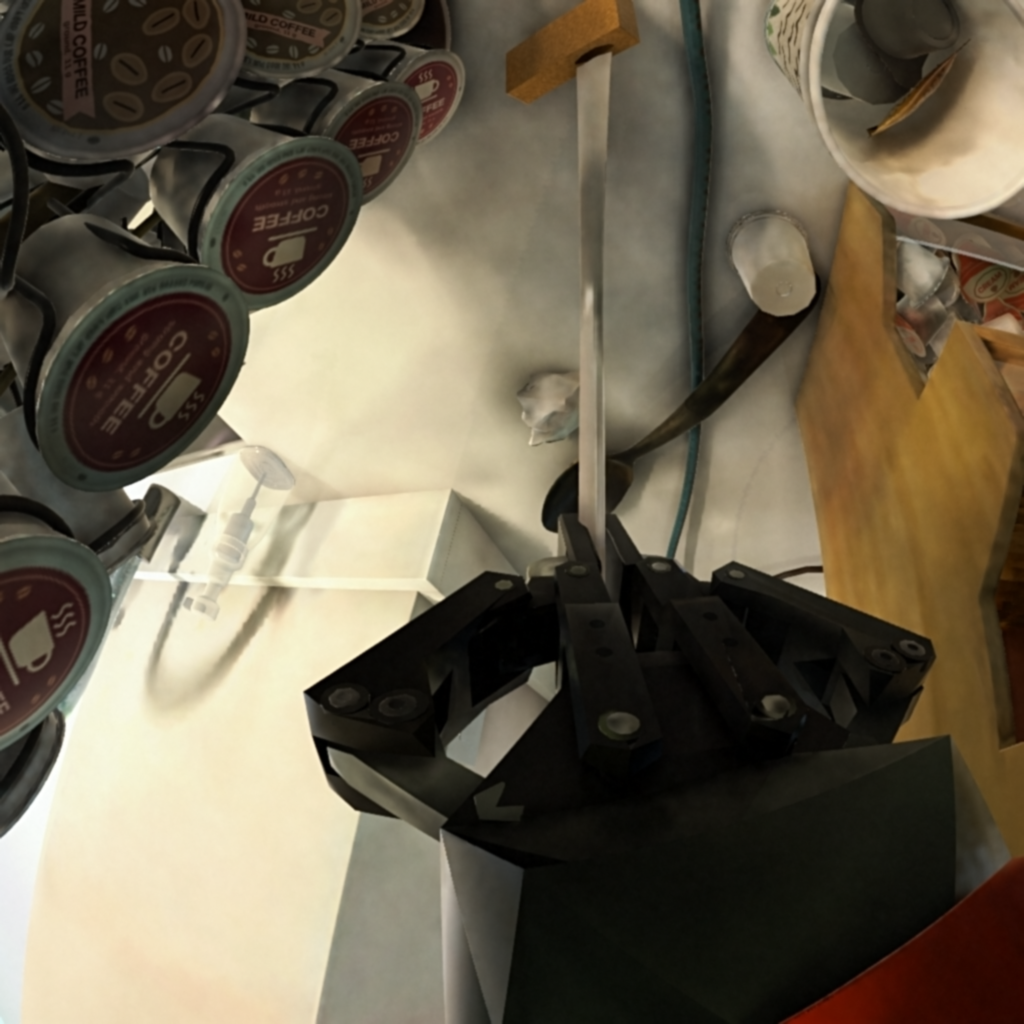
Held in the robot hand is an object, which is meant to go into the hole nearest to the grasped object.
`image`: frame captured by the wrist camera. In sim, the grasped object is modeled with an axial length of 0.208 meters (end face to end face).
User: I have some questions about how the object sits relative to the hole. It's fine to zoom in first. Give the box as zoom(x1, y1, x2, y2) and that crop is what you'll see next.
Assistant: zoom(470, 0, 650, 180)
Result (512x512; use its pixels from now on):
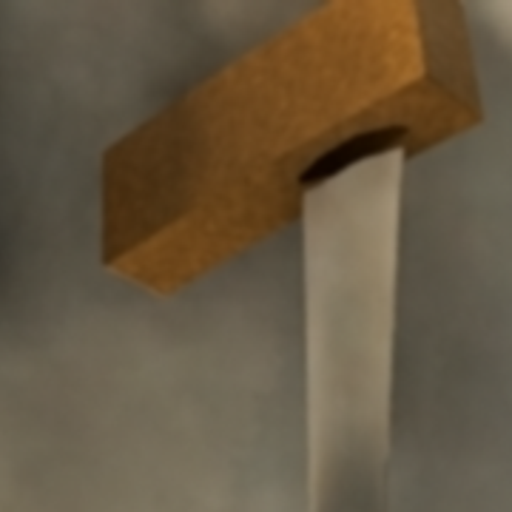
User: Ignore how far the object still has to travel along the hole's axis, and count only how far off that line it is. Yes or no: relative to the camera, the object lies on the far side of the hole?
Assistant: Yes
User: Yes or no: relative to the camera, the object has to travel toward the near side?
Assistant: Yes
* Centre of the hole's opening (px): (349, 153)
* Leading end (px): (350, 168)
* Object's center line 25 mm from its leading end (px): (360, 306)
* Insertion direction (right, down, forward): [0.00, -1.00, -0.08]
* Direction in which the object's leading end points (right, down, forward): [0.01, -1.00, -0.09]
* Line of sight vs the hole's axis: 46 degrees
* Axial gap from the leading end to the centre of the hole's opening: 0.0014 m
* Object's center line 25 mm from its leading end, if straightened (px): (363, 306)
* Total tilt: 1 degree
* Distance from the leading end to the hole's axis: 0.0016 m
